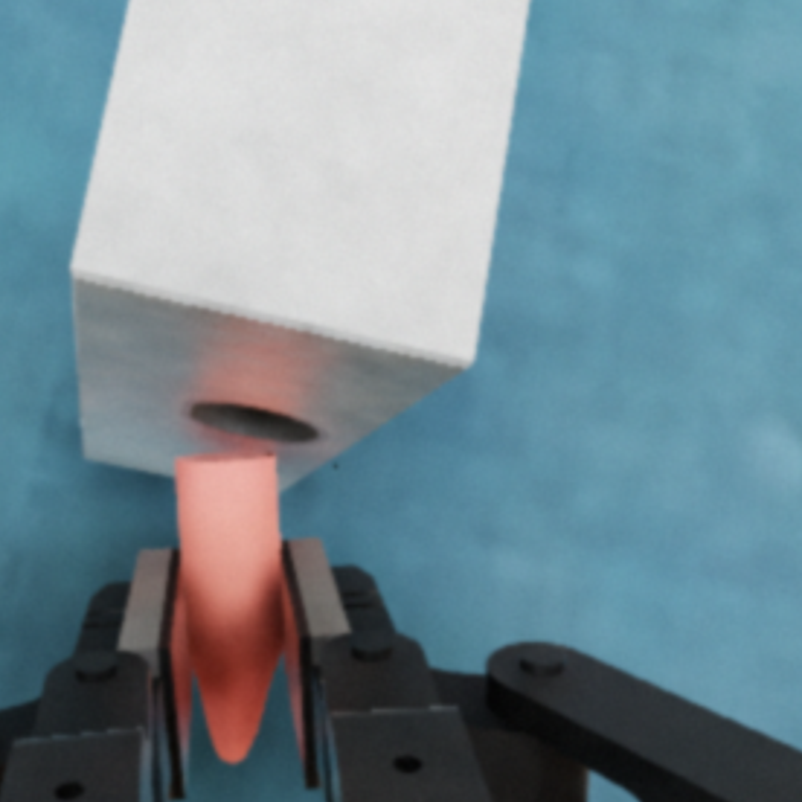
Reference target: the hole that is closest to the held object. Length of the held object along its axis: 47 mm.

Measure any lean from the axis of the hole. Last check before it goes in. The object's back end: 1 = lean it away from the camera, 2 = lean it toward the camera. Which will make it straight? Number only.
2
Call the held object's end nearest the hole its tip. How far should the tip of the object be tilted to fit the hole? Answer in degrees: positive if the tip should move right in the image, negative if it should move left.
+14°
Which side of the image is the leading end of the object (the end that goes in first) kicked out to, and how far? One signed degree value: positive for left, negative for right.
14°
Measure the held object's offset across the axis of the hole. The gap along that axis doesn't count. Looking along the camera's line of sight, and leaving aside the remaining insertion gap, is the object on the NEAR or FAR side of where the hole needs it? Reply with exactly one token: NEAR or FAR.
FAR
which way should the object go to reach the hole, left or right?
right
